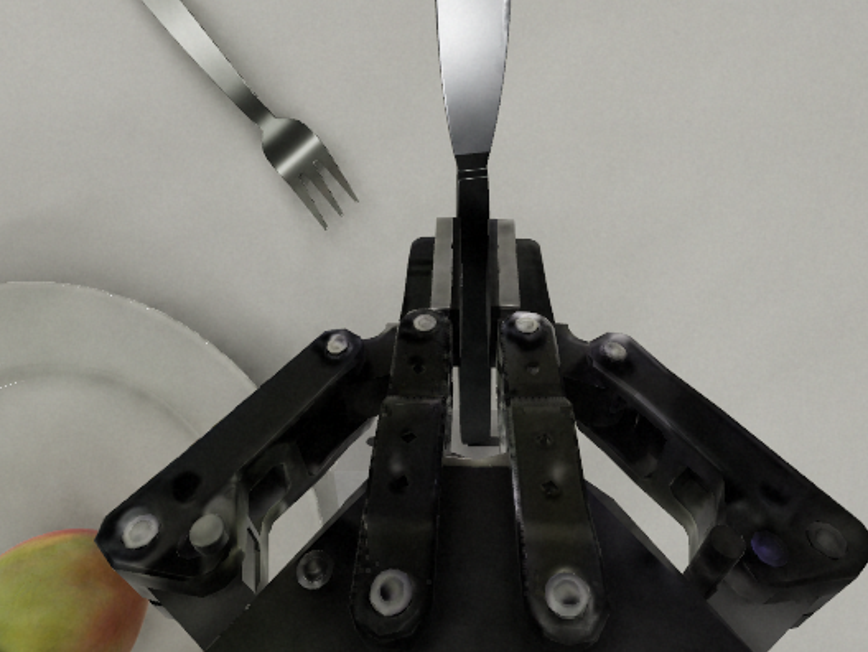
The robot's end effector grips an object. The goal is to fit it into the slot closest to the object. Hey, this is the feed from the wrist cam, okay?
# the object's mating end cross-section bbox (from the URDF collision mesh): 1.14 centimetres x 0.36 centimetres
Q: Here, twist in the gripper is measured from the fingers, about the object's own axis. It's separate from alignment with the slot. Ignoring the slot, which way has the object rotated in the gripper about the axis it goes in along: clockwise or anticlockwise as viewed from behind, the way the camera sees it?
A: anticlockwise
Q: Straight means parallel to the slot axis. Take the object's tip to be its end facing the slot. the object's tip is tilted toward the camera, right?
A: no
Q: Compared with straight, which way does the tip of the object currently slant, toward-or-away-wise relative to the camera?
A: Away from the camera
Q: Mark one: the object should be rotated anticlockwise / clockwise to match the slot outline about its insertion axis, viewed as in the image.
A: clockwise
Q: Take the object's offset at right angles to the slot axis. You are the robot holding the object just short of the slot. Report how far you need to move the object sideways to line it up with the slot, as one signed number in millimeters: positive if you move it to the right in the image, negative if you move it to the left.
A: +3.8 mm
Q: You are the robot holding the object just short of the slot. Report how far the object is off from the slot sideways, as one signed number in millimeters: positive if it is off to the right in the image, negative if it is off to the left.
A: -3.8 mm
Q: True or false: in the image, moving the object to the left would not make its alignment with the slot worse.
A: False
